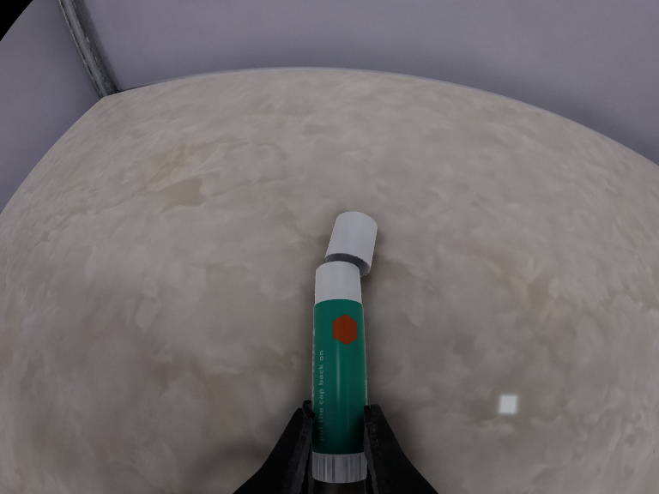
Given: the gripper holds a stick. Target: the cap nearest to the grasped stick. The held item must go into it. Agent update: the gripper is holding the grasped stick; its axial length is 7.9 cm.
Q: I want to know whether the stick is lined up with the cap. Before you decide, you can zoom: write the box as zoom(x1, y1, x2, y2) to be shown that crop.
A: zoom(200, 170, 440, 410)
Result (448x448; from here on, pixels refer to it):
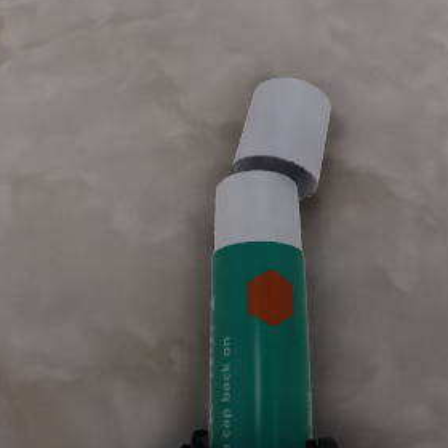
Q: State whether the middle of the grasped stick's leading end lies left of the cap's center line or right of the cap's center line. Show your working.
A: Leading end at [256, 189], cap at [274, 179]
Gap along the axis ≈ 3.3 mm
Pushed straight in, it lands at [260, 177]
Its miss has a component of 14.4 px left
Scale that way ≈ 4.52 px/mm
Offset = 14.4 / 4.52 = 3.2 mm
So: Left
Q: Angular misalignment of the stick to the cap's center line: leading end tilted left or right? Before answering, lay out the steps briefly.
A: Leading end at [256, 189]
50 mm back along its center line: [260, 425]
If it were straight, that would be at [197, 418]
The difference has a component of 63.3 px right
At about 5.38 px/mm, that's 63.3 / 5.38 = 11.8 mm
Its back end leans asin(11.8 / 50) = 14° that way, so its leading end points left
So: Left
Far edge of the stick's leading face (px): [253, 207]
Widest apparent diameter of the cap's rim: 82 px
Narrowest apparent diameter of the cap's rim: 39 px
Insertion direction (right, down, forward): [0.23, -0.82, 0.52]
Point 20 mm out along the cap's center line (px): [254, 262]
